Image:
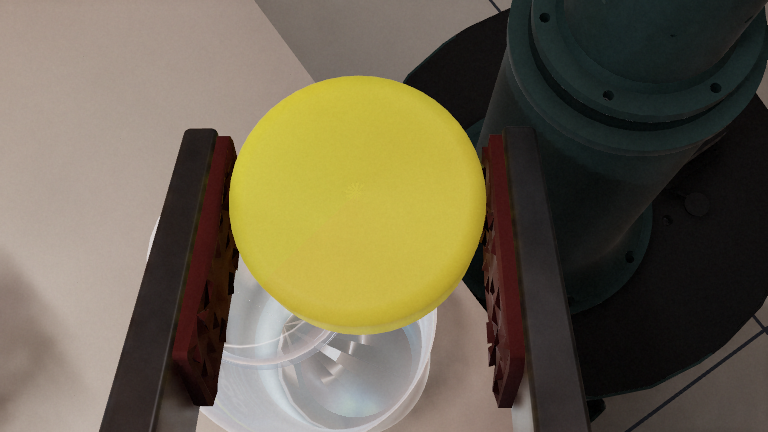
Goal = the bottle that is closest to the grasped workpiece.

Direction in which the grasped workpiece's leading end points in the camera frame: [0.02, 0.21, 0.98]
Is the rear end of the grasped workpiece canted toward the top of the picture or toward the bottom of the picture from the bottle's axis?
Down
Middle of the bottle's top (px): (246, 256)
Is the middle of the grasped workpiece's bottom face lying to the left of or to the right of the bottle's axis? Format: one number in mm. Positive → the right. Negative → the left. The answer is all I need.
21.6
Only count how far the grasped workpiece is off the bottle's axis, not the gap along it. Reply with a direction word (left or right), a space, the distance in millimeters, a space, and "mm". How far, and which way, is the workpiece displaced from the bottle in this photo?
right 21.6 mm
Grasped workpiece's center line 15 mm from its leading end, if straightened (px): (353, 191)
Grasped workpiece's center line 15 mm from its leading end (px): (357, 196)
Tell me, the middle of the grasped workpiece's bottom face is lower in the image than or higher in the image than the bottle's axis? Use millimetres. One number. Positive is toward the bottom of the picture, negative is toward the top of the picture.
-5.0
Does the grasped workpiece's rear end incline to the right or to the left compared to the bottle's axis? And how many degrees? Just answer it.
Right, 2 degrees
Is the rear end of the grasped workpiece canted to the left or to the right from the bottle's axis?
Right
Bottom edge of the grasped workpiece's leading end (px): (360, 335)
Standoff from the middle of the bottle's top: 7.6 mm
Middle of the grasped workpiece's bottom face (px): (361, 217)
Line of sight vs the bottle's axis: 18 degrees
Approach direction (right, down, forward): [0.05, 0.27, 0.96]
